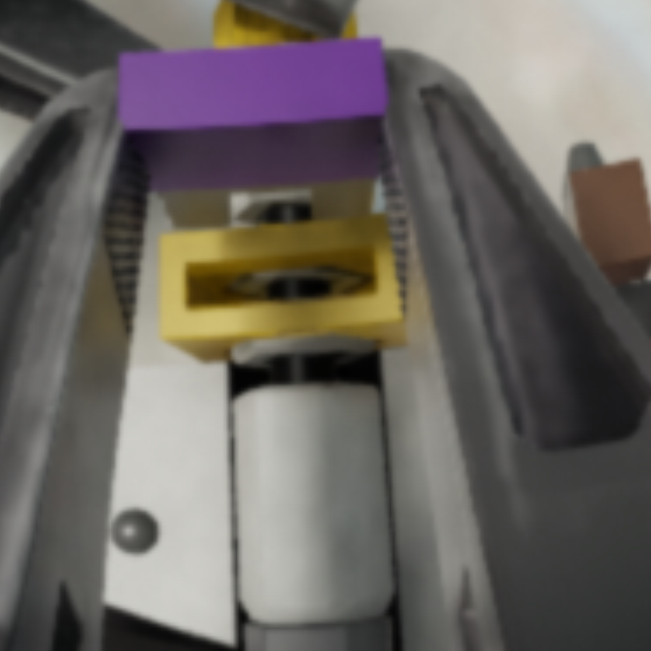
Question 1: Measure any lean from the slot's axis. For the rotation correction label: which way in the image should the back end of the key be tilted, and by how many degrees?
Left, 10°
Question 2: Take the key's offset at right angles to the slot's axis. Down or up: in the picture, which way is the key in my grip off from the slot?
up
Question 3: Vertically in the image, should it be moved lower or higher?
Lower
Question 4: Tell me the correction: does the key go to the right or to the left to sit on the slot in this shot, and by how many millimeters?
To the left, 0.8 millimeters
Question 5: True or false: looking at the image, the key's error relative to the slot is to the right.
True
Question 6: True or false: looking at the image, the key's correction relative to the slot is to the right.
False
